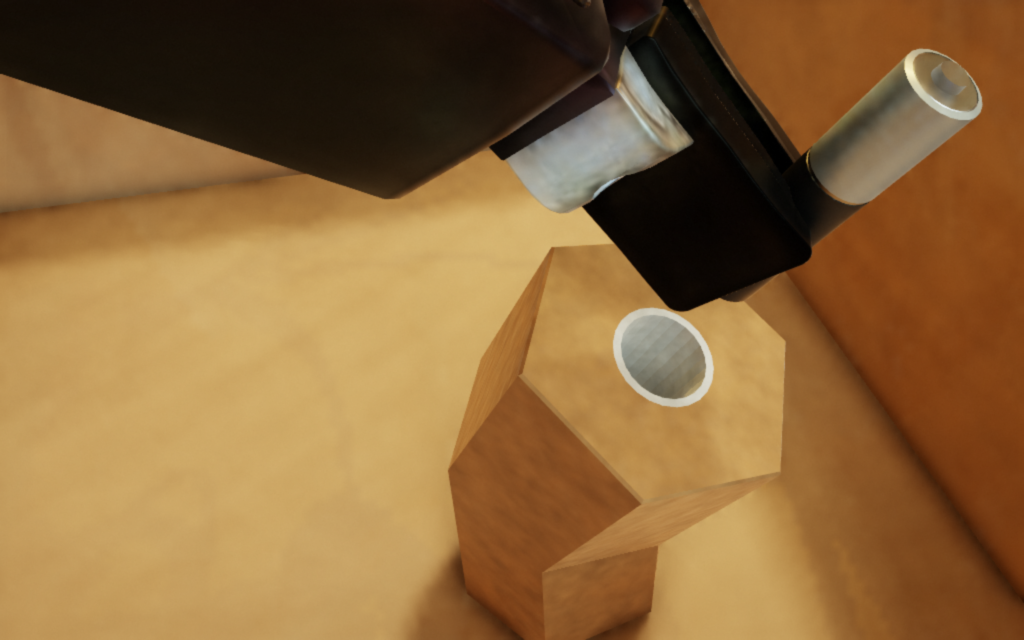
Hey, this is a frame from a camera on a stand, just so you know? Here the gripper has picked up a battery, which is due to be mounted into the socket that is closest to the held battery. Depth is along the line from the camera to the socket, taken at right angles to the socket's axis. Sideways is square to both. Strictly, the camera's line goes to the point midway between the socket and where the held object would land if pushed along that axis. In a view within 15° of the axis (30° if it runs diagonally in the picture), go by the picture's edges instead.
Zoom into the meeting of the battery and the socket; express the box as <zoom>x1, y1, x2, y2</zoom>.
<zoom>470, 50, 870, 450</zoom>
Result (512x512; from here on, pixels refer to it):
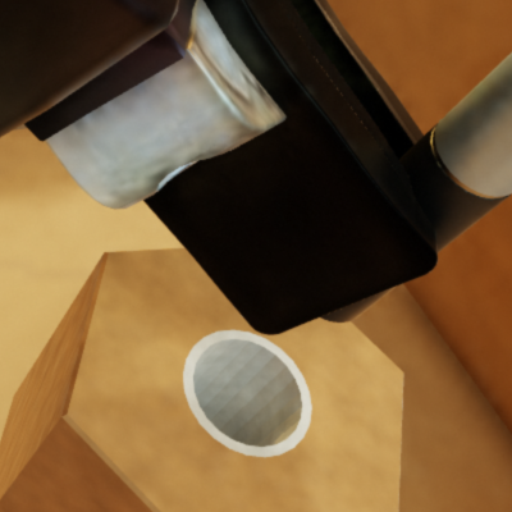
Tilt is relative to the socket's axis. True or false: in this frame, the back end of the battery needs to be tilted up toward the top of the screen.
True
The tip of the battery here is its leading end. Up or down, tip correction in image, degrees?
Down 3°
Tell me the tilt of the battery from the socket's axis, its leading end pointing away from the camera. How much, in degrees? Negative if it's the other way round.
0
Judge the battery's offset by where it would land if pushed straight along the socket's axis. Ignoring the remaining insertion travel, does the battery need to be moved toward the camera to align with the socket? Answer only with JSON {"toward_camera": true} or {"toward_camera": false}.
{"toward_camera": true}
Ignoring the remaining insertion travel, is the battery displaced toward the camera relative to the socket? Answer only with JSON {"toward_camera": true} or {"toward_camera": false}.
{"toward_camera": false}
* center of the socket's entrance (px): (248, 391)
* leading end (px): (327, 286)
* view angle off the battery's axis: 48°
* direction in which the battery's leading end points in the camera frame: [-0.36, 0.46, 0.82]
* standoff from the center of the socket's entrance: 17.7 mm
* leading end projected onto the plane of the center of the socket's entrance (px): (256, 357)
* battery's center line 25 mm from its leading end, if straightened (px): (458, 153)
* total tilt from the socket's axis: 3°
